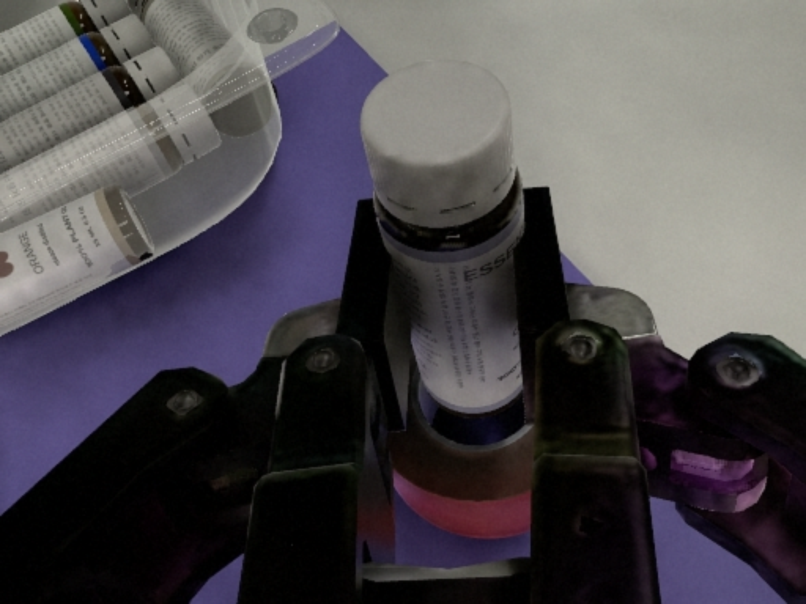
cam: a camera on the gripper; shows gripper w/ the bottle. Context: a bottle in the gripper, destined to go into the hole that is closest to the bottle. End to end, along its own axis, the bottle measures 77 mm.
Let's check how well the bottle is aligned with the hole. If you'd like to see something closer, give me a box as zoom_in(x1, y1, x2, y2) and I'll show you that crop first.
zoom_in(220, 30, 710, 520)
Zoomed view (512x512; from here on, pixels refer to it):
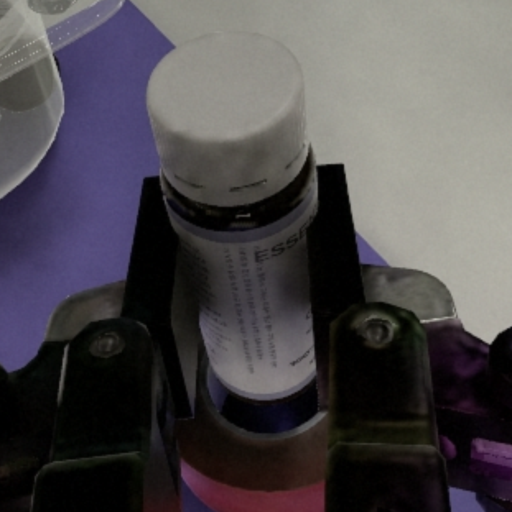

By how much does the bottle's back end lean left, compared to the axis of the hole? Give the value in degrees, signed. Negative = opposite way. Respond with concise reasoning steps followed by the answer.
Leading end at (267,357)
50 mm back along its center line: (243,206)
If it were straight, that would be at (243,209)
The difference has a component of 0.2 px right
At about 6.33 px/mm, that's 0.2 / 6.33 = 0.0 mm
Its back end leans asin(0.0 / 50) = 0° that way
Final answer: 0

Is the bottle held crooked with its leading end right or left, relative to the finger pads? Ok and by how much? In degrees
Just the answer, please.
0°

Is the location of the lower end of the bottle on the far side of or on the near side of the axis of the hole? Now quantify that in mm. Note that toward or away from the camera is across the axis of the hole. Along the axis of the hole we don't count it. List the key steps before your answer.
Leading end at (267,357), hole at (270,372)
Gap along the axis ≈ 1.5 mm
Pushed straight in, it lands at (267,360)
Its miss has a component of 12.5 px to the far side
Scale that way ≈ 4.27 px/mm
Offset = 12.5 / 4.27 = 2.9 mm
Final answer: Far side, 2.9 mm
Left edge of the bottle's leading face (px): (212,365)
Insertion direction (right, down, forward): [0.15, 0.54, 0.83]
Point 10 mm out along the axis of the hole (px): (266,349)
